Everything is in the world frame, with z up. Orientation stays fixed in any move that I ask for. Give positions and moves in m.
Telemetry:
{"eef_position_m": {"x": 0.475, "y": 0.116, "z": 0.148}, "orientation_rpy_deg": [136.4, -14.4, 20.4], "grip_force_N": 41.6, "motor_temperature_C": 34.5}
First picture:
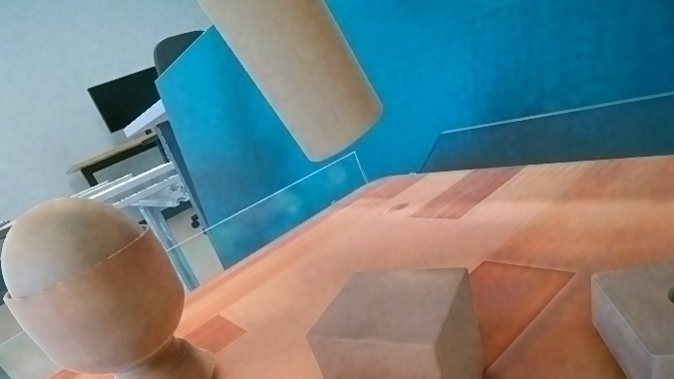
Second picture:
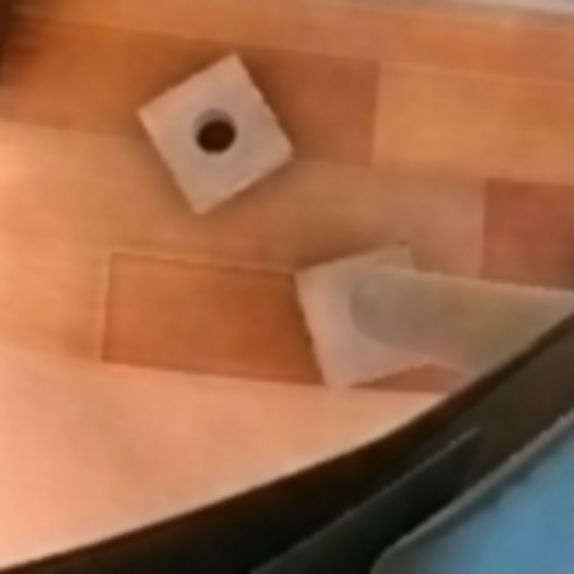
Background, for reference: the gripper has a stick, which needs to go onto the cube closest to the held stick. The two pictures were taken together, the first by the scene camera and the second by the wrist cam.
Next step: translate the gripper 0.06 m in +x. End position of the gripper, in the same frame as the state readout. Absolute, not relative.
{"x": 0.535, "y": 0.116, "z": 0.148}
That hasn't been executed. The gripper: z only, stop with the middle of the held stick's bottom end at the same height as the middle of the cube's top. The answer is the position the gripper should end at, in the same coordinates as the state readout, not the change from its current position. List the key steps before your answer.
Now at {"x": 0.475, "y": 0.116, "z": 0.148}
Move by {"x": 0.000, "y": 0.000, "z": -0.038}
x: 0.475 + 0.000 = 0.475
y: 0.116 + 0.000 = 0.116
z: 0.148 - 0.038 = 0.110
Answer: {"x": 0.475, "y": 0.116, "z": 0.110}
